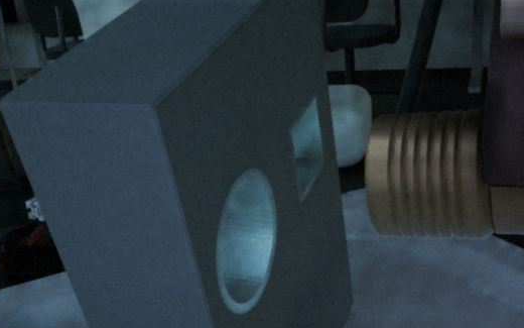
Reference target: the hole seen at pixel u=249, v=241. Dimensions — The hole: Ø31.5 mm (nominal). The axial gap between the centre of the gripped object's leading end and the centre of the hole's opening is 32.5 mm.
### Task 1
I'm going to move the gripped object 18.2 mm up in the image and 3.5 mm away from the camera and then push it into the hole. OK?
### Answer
No. That move goes the wrong way. Swing the gripped object's back end 5° down in the image, pivoting on its leading end. Shift the gripped object 18.2 mm down in the image and 3.5 mm away from the camera. Then push it straight in.
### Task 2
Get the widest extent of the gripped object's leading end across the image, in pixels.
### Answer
121
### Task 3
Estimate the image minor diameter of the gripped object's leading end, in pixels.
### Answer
30
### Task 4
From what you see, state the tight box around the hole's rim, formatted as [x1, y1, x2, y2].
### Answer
[221, 179, 272, 303]
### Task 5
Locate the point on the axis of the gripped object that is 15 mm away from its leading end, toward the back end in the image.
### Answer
[449, 174]
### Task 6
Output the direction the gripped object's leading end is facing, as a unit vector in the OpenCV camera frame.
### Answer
[-0.89, 0.01, 0.46]
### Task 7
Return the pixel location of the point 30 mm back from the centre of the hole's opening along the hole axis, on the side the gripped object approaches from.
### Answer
[366, 254]
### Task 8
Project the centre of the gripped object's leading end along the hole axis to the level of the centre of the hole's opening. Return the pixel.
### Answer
[249, 168]
